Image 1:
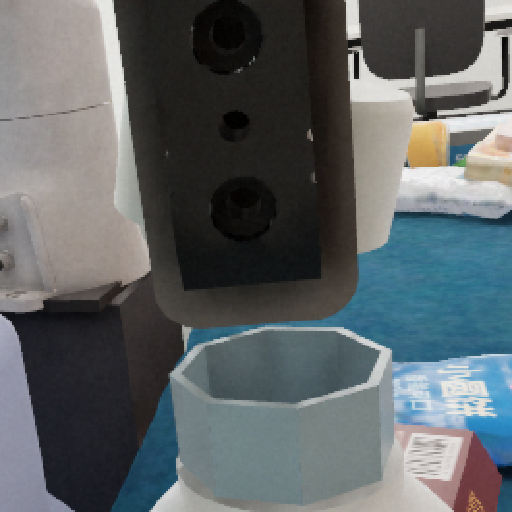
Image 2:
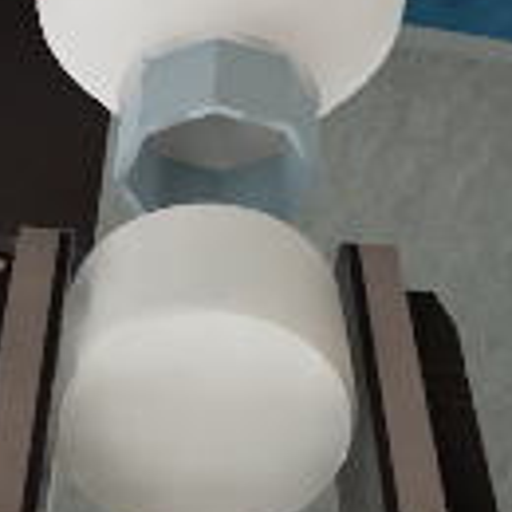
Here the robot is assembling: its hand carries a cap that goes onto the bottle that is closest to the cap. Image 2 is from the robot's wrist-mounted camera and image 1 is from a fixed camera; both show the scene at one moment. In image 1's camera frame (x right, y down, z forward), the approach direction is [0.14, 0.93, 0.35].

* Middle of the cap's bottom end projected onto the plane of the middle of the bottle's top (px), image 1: (261, 359)
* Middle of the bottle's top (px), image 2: (218, 180)
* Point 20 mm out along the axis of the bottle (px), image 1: (269, 222)
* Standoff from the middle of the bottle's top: 21 mm
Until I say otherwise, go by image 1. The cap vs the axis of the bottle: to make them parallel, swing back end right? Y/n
No
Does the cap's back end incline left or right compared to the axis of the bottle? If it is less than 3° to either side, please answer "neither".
Right
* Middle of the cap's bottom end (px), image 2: (203, 319)
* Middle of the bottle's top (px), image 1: (279, 362)
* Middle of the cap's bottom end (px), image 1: (249, 214)
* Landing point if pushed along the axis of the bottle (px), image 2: (206, 191)
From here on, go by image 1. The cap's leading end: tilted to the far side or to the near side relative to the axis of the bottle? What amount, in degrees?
Far side, 1°
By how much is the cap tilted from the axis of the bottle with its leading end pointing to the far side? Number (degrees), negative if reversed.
1
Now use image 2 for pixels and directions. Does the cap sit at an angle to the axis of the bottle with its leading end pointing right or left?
Left
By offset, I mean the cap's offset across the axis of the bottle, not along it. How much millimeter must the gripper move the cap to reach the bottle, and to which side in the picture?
2 mm to the right
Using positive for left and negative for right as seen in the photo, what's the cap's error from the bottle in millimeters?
+2 mm
